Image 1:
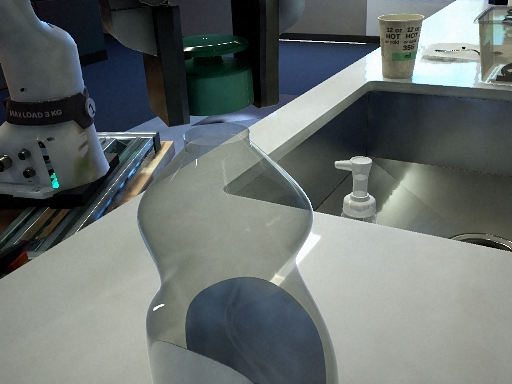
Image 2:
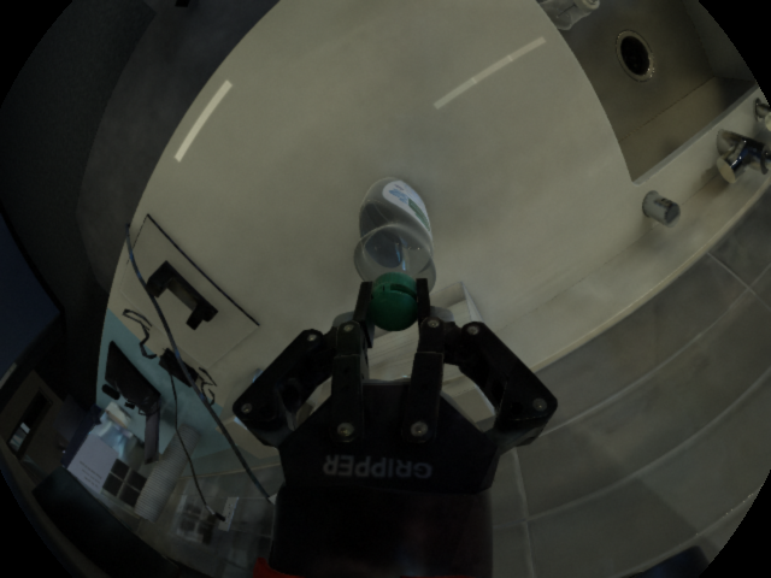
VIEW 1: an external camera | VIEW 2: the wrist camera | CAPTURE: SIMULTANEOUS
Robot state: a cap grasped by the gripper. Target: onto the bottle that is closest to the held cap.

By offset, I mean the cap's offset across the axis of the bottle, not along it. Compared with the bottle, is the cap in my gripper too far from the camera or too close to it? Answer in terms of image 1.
It's too far from the camera.
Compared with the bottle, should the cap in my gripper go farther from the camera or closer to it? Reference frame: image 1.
It should go closer to the camera.
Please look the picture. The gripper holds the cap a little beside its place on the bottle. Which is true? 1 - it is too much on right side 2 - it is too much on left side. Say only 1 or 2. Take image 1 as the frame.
2
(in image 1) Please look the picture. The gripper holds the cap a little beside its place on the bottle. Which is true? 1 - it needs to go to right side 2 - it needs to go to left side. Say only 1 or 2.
1
